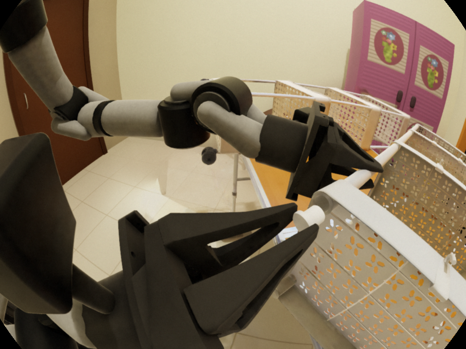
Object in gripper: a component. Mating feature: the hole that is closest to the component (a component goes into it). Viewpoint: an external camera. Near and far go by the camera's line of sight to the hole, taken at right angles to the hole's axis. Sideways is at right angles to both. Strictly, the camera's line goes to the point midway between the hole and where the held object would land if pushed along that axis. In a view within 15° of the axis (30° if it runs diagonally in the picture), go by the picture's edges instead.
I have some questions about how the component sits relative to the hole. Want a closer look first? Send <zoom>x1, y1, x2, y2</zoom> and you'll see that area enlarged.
<zoom>280, 170, 380, 270</zoom>
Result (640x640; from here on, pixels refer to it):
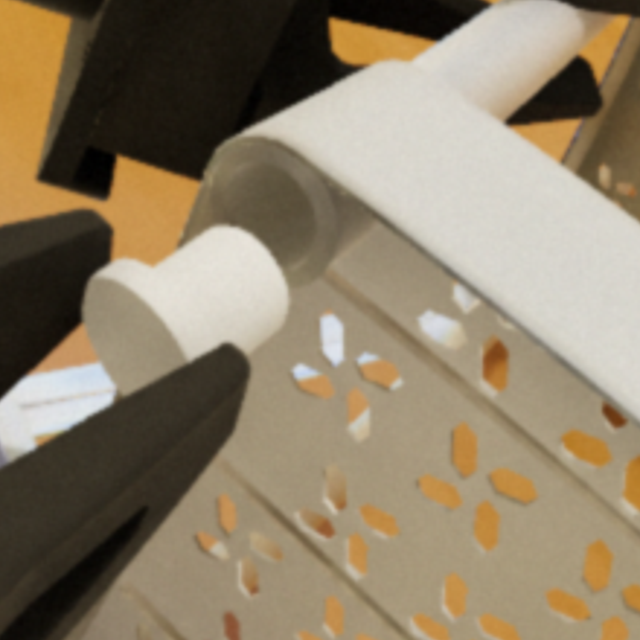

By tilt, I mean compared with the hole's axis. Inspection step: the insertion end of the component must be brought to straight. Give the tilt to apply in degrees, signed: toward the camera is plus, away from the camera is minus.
-14°

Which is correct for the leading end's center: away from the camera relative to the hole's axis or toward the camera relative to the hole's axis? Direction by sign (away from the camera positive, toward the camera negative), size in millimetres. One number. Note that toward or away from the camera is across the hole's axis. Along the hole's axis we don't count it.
-8.1

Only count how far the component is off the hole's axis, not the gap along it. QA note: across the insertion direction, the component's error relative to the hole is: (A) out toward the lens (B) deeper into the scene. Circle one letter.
A
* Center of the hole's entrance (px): (269, 216)
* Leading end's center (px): (248, 275)
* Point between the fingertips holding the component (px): (169, 314)
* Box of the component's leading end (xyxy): [206, 221, 292, 328]
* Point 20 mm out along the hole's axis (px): (164, 286)
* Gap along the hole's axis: 16.4 mm
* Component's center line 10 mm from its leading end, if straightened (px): (190, 316)
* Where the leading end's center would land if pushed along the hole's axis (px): (330, 216)
